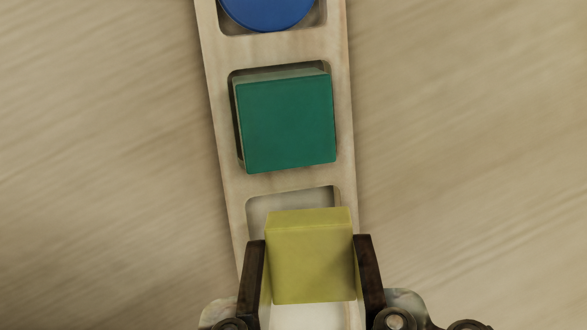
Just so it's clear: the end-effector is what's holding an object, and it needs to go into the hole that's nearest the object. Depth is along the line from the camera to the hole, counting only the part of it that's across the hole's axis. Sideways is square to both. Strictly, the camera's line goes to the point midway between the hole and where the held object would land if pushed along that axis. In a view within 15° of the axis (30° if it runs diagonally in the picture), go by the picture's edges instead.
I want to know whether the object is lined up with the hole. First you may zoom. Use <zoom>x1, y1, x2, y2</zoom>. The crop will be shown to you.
<zoom>180, 100, 410, 330</zoom>
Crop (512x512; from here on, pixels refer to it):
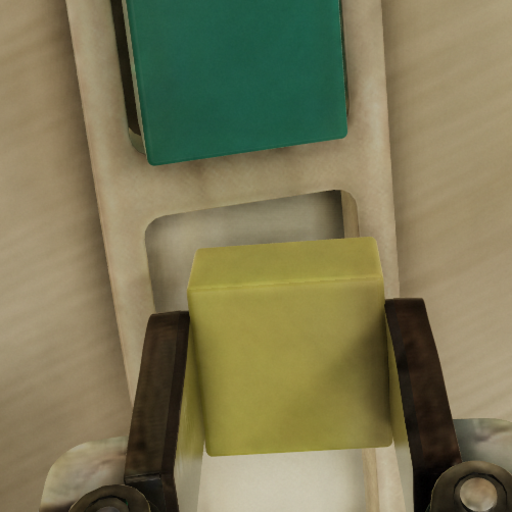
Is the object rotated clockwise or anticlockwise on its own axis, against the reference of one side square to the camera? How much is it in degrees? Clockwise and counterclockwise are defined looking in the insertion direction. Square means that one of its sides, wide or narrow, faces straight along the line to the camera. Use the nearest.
4.8° anticlockwise
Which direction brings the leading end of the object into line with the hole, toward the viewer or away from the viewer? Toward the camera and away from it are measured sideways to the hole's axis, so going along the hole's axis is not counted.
Toward
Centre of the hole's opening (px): (260, 298)
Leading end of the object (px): (292, 322)
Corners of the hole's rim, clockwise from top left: (141, 219), (356, 185), (369, 370), (168, 406)
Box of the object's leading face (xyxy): [194, 233, 385, 405]
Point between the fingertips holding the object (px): (291, 342)
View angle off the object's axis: 27.8°
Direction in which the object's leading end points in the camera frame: [0.04, -0.31, 0.95]
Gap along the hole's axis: 10.2 mm
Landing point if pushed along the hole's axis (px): (280, 297)
